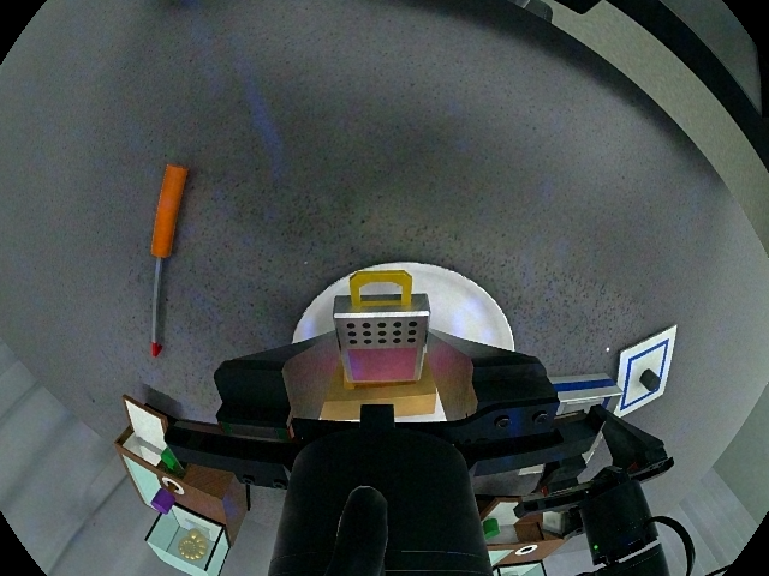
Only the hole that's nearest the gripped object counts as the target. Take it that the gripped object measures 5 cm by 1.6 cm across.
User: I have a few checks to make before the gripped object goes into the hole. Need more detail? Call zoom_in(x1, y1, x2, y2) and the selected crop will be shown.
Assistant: zoom_in(270, 220, 470, 420)
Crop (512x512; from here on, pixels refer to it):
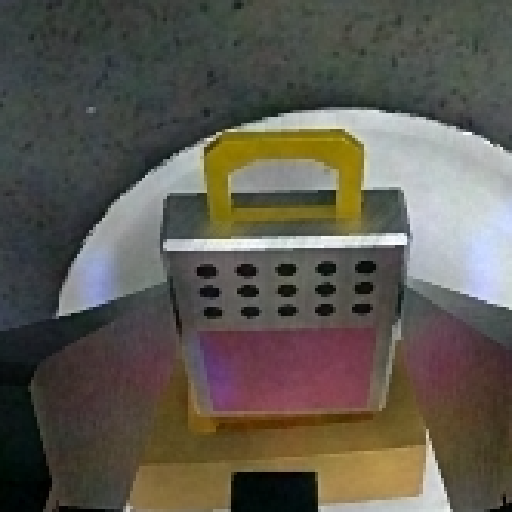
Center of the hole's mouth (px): x=281, y=399
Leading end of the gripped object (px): x=289, y=391
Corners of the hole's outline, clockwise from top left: x=189, y=377, x=371, y=362, x=377, y=419, x=188, y=434
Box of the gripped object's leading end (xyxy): [195, 363, 384, 418]
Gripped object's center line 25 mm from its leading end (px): x=288, y=340
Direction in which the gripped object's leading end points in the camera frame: [0.01, 0.72, 0.69]
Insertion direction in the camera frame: [0.11, 0.62, 0.77]
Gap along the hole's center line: 4.9 mm
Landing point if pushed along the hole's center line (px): x=291, y=398
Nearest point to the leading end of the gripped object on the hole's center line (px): x=278, y=392
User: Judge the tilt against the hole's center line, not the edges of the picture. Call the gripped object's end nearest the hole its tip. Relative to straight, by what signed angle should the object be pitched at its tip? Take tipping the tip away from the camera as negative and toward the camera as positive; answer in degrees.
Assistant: -6°
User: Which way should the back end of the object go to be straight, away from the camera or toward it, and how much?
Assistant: Toward the camera, 6 degrees.
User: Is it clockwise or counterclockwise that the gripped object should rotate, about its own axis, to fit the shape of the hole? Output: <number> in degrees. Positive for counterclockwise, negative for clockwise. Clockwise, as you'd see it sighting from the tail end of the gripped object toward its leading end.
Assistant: 1
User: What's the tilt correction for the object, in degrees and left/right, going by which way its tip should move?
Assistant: 8° right
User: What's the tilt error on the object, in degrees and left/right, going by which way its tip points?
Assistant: 8° left
